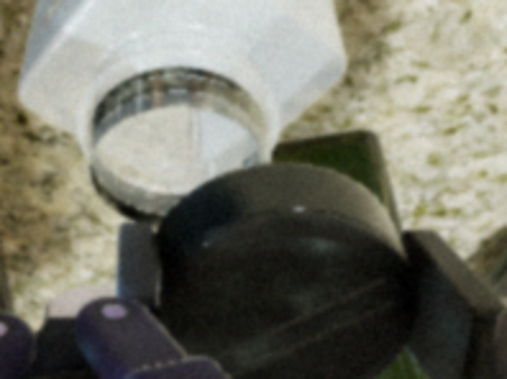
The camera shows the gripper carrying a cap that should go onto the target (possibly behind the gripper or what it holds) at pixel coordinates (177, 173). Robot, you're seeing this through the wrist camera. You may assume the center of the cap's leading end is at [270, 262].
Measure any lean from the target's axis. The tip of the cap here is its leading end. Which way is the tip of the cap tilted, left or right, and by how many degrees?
Left, 3 degrees

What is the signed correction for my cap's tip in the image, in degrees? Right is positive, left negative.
3°

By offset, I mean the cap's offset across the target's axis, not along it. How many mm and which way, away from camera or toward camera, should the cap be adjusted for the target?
5.4 mm away from the camera.

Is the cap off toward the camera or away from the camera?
toward the camera

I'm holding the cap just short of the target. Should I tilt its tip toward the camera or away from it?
Toward the camera.

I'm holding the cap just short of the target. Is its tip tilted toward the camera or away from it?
Away from the camera.
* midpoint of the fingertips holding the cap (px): [272, 262]
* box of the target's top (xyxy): [83, 101, 271, 232]
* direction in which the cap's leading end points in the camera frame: [0.03, -0.58, 0.81]
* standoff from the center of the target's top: 34.5 mm
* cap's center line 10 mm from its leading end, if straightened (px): [274, 300]
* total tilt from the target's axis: 12 degrees
